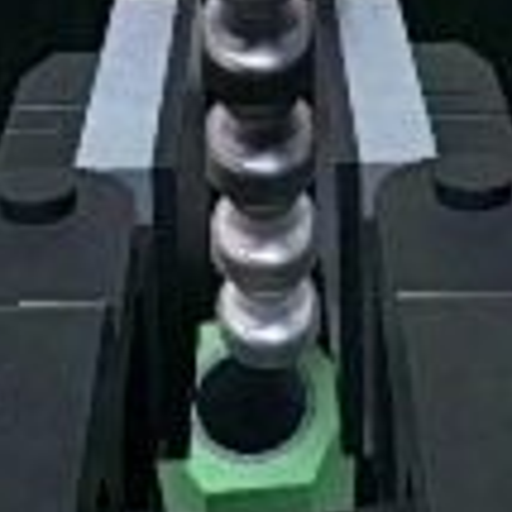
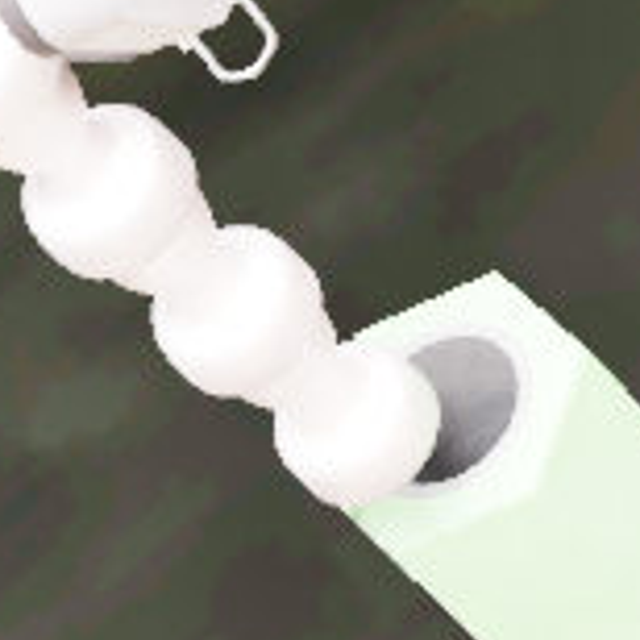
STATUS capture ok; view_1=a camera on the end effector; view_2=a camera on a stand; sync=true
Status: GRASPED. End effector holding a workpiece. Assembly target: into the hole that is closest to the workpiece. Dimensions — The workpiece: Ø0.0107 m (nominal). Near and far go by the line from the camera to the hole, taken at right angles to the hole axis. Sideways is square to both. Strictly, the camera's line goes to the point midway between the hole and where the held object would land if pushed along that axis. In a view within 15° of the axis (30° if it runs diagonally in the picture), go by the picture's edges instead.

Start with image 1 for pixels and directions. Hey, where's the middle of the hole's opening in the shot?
(251, 401)
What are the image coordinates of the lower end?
(269, 323)
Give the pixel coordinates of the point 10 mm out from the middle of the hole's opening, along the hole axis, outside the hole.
(247, 359)
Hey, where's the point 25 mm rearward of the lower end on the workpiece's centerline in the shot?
(263, 196)
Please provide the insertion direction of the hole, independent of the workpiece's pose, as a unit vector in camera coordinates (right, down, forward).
[0.02, 0.62, 0.79]
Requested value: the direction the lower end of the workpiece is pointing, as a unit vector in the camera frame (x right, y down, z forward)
[0.01, 0.63, 0.78]
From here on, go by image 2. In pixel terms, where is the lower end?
(372, 438)
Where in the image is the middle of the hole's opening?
(443, 409)
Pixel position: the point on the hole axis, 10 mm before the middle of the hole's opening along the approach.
(372, 337)
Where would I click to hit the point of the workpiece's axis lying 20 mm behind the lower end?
(220, 295)
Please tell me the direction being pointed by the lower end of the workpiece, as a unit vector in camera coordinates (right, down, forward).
[0.49, 0.46, 0.74]
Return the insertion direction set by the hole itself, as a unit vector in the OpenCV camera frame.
[0.48, 0.48, 0.73]
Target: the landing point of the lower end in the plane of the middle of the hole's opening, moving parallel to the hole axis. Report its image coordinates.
(420, 486)
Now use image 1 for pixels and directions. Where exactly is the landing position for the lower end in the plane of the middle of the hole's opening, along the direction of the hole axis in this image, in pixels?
(271, 352)
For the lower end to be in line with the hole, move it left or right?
left
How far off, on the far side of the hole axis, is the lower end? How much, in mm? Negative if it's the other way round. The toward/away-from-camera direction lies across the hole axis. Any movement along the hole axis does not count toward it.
5
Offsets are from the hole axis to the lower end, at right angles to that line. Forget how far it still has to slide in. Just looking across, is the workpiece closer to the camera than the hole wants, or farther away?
farther away
